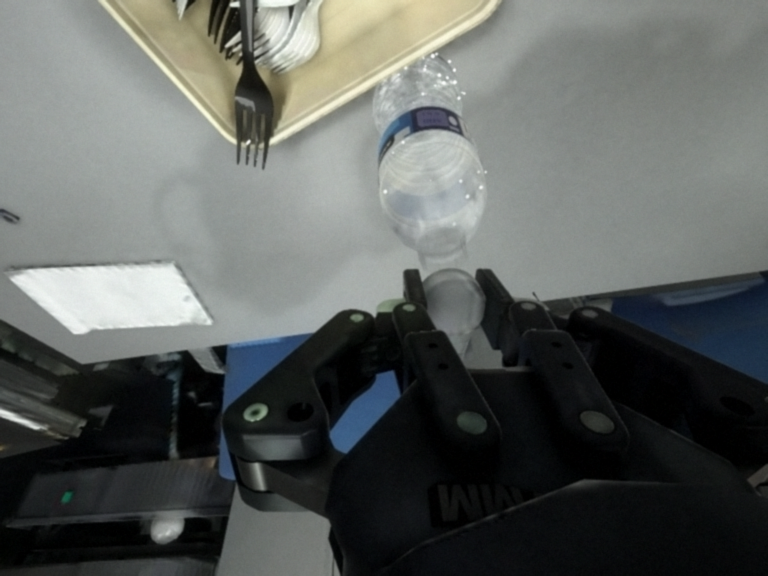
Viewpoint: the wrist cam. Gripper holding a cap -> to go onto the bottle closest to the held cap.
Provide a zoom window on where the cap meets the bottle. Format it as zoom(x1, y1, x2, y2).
zoom(360, 210, 490, 340)
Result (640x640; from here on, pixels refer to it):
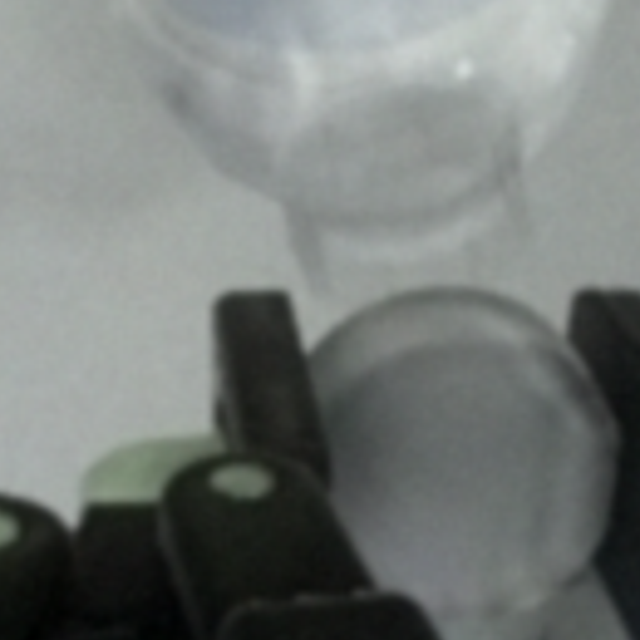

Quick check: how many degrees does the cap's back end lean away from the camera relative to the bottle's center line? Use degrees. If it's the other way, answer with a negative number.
-24

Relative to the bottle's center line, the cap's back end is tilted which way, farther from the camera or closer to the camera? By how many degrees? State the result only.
24° closer

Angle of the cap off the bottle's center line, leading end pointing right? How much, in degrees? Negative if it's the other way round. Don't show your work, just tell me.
-6

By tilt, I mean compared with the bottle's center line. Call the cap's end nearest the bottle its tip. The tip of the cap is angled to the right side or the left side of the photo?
It is angled to the left side.

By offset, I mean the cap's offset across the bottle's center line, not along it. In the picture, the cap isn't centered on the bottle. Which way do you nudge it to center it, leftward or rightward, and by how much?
Rightward, 1 mm

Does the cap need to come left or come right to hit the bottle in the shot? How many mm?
Right, 1 mm

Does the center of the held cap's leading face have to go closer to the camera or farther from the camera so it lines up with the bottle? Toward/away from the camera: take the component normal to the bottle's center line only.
closer

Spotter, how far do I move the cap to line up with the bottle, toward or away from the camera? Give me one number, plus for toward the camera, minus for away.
+4 mm
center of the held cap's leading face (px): [433, 428]
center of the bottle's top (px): [411, 239]
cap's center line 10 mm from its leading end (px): [452, 478]
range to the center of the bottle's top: 17.8 cm
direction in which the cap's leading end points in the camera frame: [-0.01, -0.42, 0.91]
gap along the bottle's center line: 20 mm
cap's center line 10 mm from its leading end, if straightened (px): [447, 515]
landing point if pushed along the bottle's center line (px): [406, 271]
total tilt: 25°
